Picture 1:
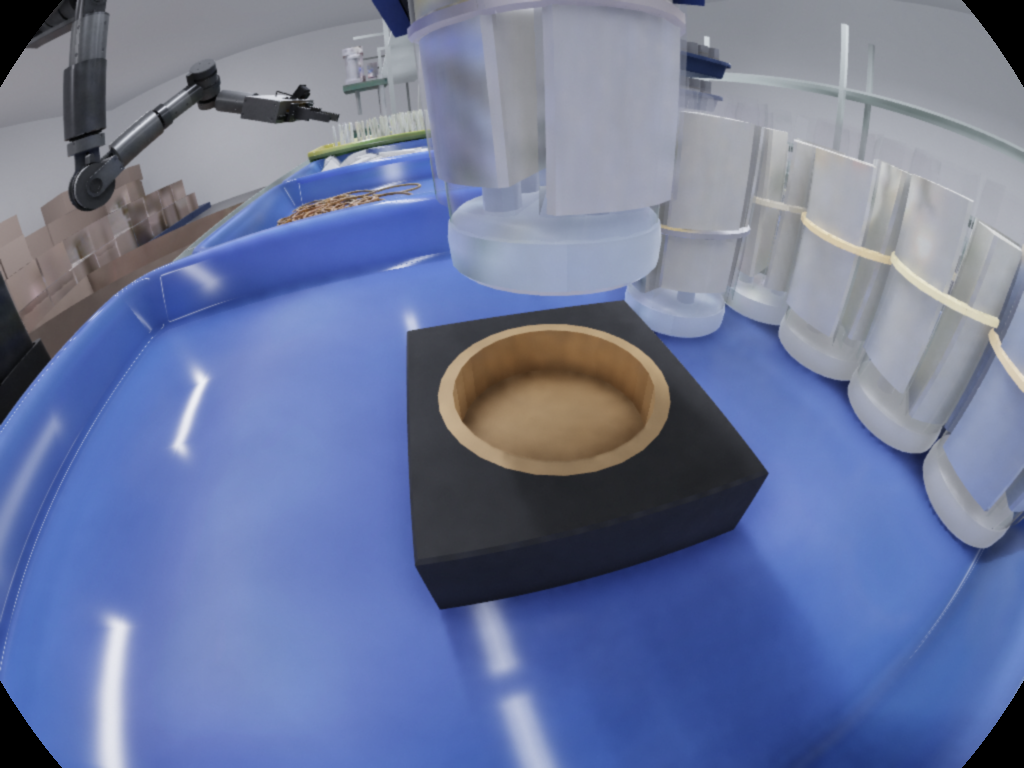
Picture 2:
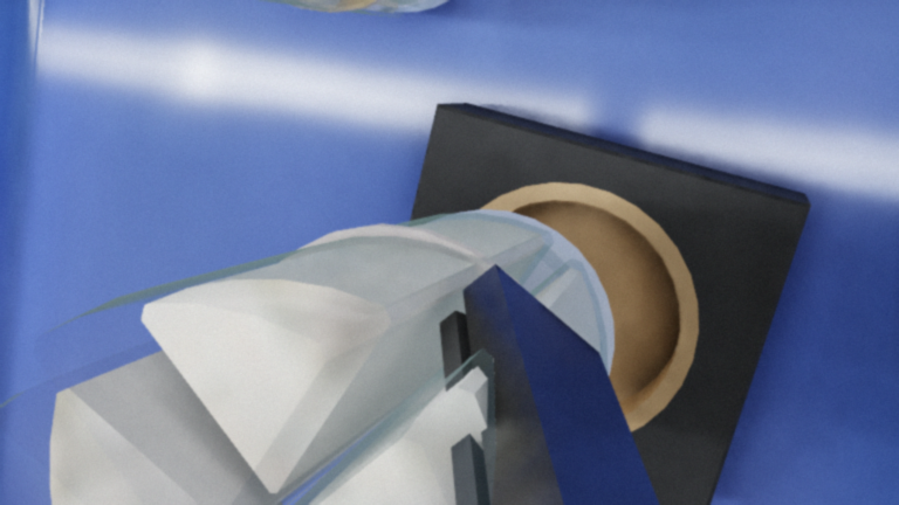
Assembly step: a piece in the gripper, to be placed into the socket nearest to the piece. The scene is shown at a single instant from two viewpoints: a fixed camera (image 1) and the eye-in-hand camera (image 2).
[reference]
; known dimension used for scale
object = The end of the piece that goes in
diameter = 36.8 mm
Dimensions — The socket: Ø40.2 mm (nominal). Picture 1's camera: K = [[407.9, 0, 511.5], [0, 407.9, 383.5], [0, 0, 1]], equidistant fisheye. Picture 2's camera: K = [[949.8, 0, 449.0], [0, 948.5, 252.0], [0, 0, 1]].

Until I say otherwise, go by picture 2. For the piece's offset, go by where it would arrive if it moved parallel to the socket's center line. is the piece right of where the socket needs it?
no

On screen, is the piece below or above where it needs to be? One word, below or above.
above

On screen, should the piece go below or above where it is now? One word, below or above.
below
